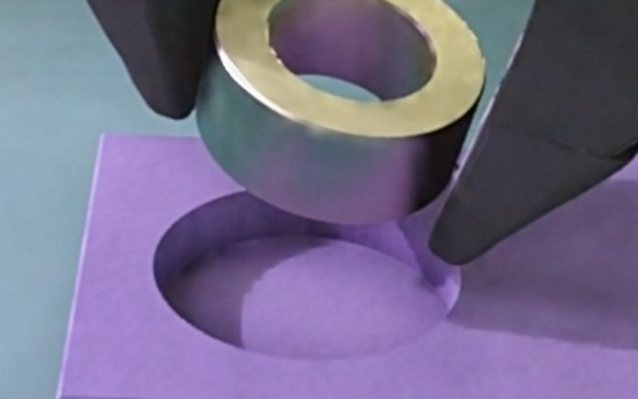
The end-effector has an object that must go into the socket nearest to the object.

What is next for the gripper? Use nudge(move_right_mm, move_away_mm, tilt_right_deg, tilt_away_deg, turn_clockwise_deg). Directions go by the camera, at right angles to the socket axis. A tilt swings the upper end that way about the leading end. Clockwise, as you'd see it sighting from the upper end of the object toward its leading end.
nudge(-1.1, -4.1, -9, 11, 0)
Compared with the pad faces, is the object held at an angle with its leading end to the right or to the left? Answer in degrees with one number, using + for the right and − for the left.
0
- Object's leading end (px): (327, 130)
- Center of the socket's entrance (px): (307, 266)
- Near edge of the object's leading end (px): (317, 222)
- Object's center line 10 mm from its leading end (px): (350, 46)
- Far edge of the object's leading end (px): (335, 48)
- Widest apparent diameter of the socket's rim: 308 px
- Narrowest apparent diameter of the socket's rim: 173 px
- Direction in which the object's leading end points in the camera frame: [-0.22, 0.62, 0.76]
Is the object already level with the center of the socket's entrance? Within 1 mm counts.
No
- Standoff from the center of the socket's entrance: 12.6 mm
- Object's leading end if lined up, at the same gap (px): (313, 152)
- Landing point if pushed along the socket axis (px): (319, 243)
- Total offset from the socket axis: 4.3 mm
